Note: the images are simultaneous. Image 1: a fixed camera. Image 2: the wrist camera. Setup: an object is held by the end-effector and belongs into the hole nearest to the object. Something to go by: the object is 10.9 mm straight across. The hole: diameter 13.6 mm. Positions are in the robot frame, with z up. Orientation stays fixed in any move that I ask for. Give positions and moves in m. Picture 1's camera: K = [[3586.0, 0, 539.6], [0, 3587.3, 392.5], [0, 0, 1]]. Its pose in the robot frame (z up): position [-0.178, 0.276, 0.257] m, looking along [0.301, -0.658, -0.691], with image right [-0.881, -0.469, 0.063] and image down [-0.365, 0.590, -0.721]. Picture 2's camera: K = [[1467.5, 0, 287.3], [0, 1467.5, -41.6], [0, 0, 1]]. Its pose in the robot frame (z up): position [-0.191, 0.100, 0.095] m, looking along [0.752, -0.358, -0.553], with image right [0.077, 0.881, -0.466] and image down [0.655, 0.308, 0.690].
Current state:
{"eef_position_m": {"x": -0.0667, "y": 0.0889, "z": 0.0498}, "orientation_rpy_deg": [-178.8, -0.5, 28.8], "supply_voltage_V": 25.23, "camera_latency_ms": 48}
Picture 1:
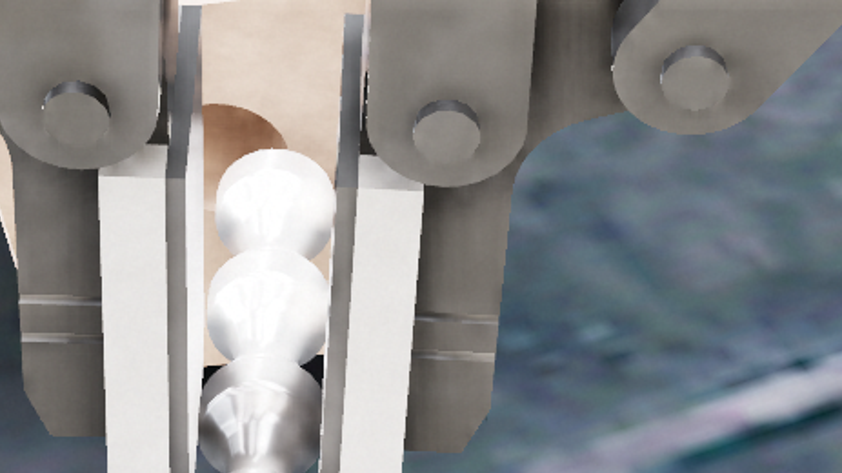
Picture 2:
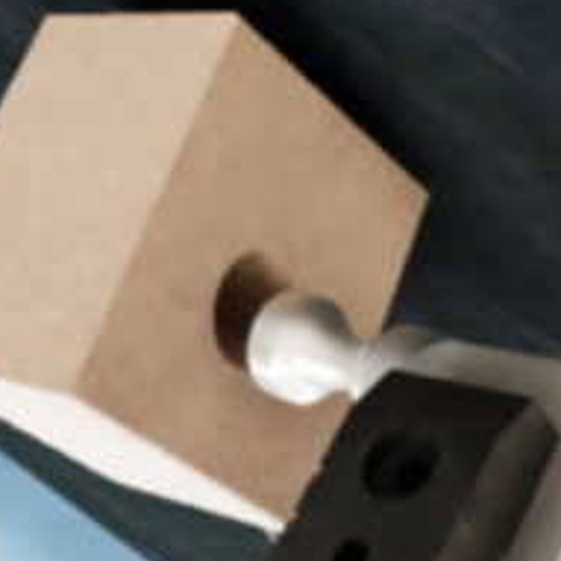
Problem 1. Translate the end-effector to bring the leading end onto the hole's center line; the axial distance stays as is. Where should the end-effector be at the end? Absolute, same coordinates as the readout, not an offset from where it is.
{"x": -0.0613, "y": 0.0918, "z": 0.0432}
